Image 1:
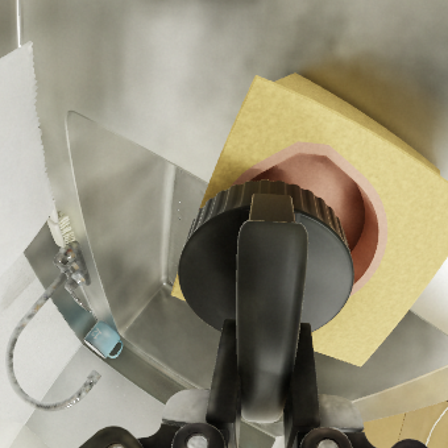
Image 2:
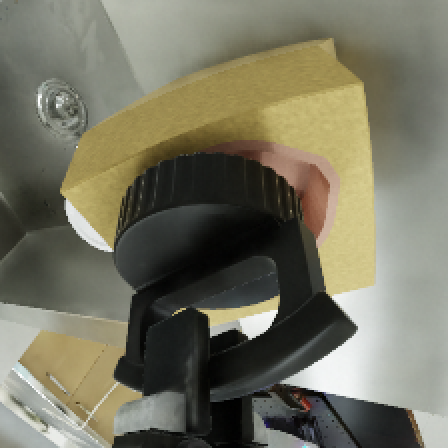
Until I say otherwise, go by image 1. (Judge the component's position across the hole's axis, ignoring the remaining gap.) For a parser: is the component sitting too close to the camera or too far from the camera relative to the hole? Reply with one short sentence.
It is too far from the camera.

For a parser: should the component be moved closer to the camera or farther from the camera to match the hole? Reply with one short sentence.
It should be moved closer to the camera.

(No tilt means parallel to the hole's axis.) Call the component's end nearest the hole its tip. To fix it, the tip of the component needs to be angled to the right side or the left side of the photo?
It needs to be angled to the right side.

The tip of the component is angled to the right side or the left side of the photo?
It is angled to the left side.

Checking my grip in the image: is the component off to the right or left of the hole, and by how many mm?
Left, 15.6 mm

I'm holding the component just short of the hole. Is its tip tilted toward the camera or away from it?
Toward the camera.

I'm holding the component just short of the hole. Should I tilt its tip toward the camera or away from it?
Away from the camera.
